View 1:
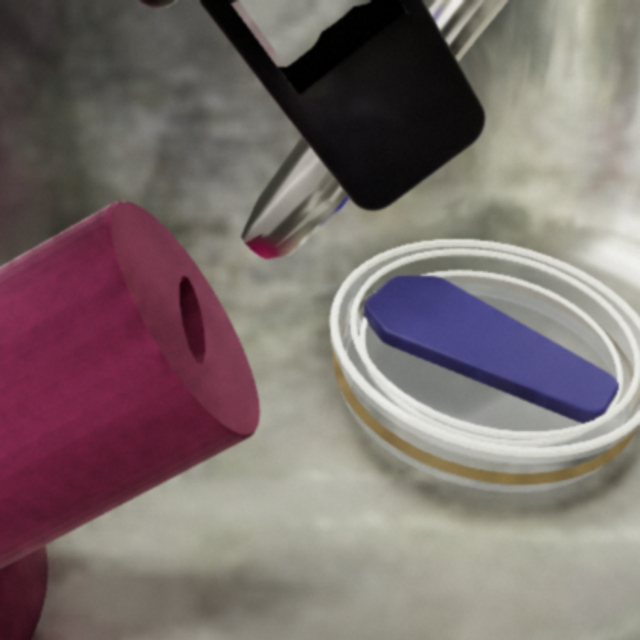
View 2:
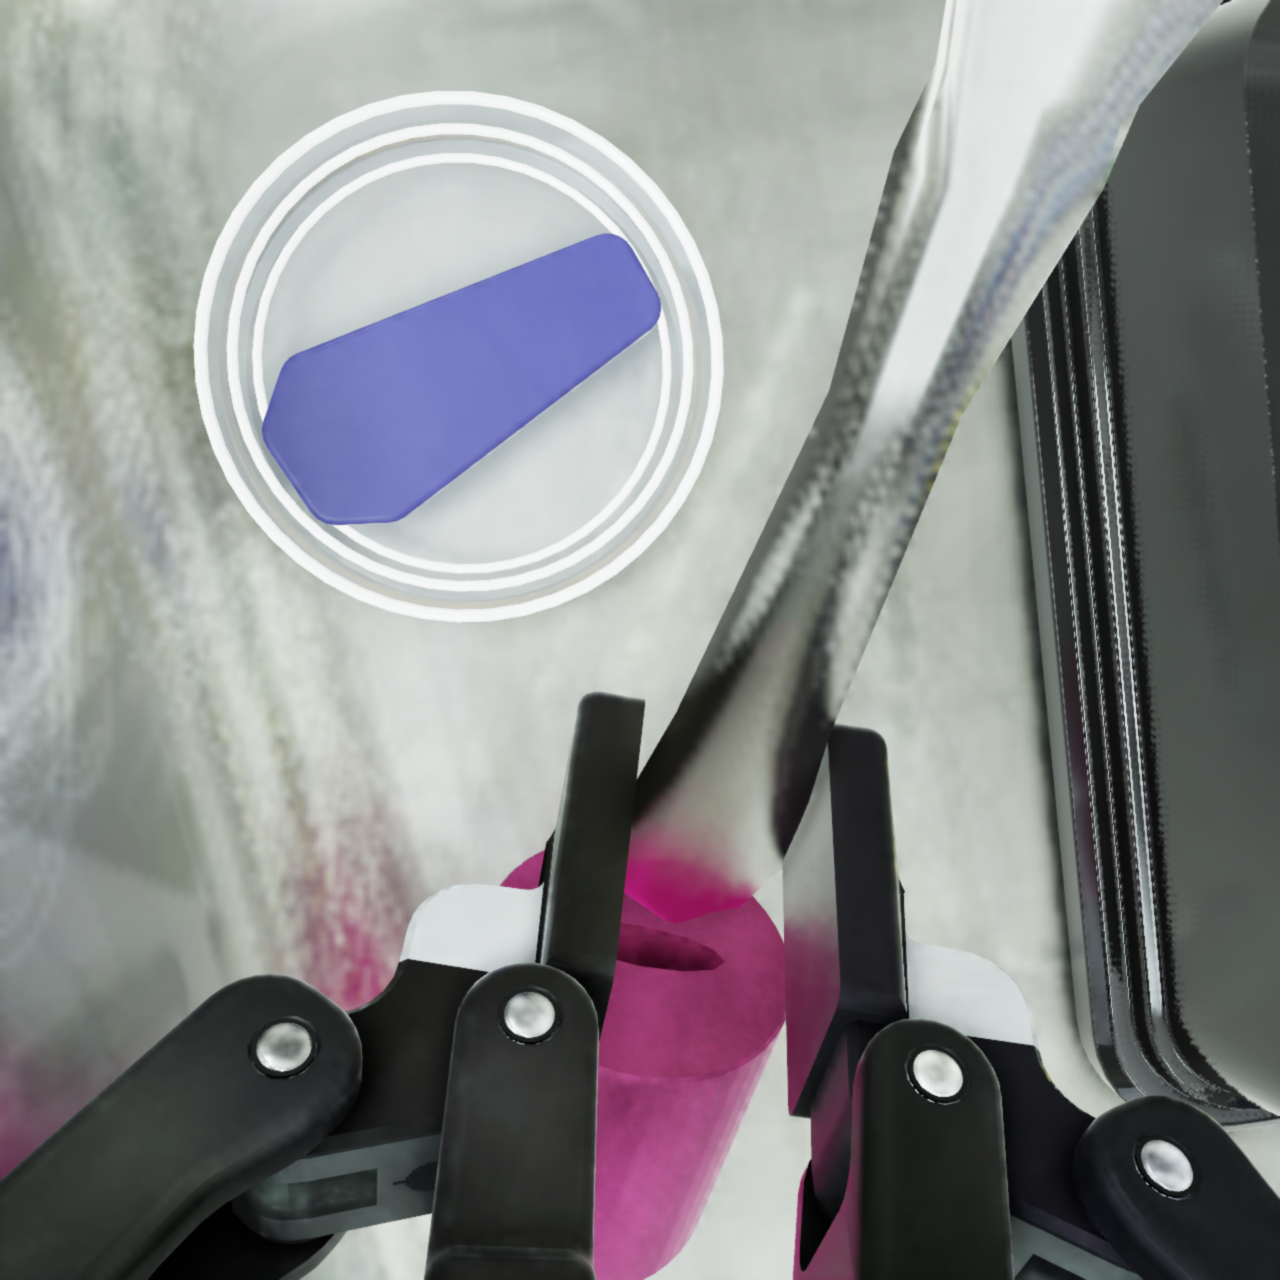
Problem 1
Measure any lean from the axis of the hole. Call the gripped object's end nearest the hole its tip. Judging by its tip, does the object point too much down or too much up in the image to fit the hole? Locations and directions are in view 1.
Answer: down
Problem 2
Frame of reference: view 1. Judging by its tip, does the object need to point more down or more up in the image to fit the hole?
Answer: up
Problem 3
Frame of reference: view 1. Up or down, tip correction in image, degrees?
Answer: Up 19°
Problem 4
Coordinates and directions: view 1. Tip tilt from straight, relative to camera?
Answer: 10° away from the camera.
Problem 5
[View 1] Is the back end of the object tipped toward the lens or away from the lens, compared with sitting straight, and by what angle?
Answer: Toward the lens, 10°
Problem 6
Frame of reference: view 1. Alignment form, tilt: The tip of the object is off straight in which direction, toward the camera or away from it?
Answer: The tip is off straight by 10° away from the camera.
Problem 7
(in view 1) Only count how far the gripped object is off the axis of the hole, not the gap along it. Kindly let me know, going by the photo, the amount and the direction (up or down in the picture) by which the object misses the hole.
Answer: Up, 5 mm
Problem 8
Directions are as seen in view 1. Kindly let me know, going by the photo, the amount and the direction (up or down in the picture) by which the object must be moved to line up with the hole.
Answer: Down, 5 mm
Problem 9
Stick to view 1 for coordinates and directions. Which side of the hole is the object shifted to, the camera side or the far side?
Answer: The camera side, 5 mm.
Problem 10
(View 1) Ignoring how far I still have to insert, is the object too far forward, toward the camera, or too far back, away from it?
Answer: It's too far forward.
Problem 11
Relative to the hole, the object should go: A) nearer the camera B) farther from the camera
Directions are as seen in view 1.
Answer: B
